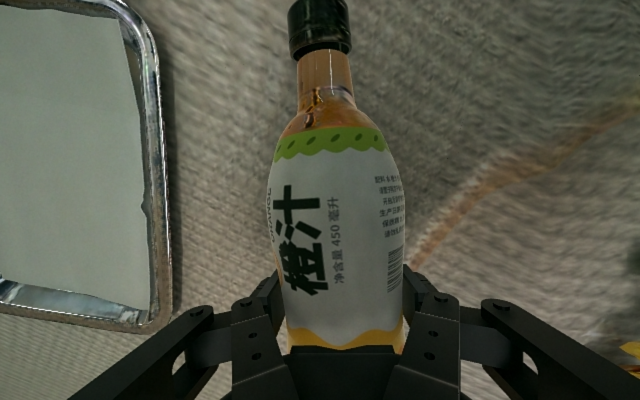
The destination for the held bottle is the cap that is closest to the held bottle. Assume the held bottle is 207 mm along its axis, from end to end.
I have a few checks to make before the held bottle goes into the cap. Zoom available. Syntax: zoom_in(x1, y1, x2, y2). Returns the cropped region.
zoom_in(210, 0, 470, 260)
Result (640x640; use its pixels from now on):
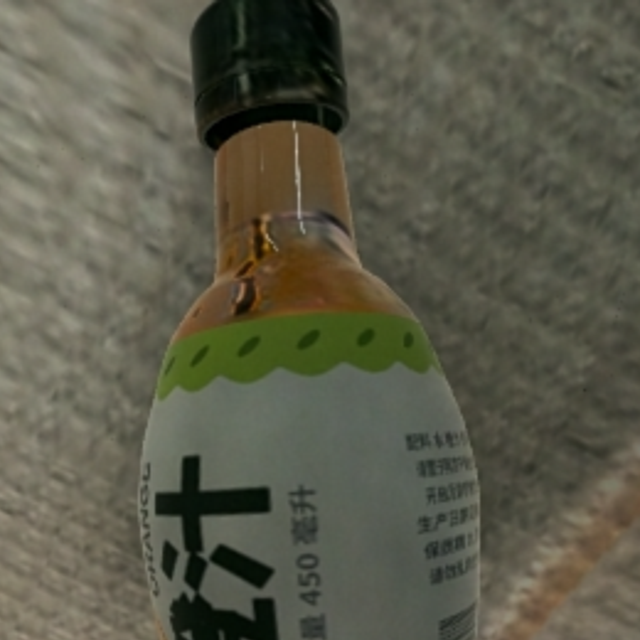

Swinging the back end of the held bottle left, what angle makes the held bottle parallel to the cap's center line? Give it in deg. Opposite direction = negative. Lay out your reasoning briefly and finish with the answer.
Leading end at (277, 159)
50 mm back along its center line: (298, 403)
If it were straight, that would be at (299, 402)
The difference has a component of 1.7 px left
At about 4.54 px/mm, that's 1.7 / 4.54 = 0.4 mm
Its back end leans asin(0.4 / 50) = 0° that way
So: 0

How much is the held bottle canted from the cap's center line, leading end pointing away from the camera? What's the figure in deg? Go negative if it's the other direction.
12

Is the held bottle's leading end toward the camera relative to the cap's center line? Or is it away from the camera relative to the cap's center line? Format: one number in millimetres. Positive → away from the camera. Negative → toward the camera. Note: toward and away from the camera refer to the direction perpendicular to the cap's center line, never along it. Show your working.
Leading end at (277, 159), cap at (273, 132)
Gap along the axis ≈ 5.6 mm
Pushed straight in, it lands at (275, 129)
Its miss has a component of 3.3 px toward the camera
Scale that way ≈ 1.79 px/mm
Offset = 3.3 / 1.79 = 1.8 mm
So: -1.8

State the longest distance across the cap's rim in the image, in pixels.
139 px

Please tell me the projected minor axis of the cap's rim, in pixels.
51 px

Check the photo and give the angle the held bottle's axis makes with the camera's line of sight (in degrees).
63°

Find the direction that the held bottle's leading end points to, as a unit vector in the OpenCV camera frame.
[-0.09, -0.99, -0.06]
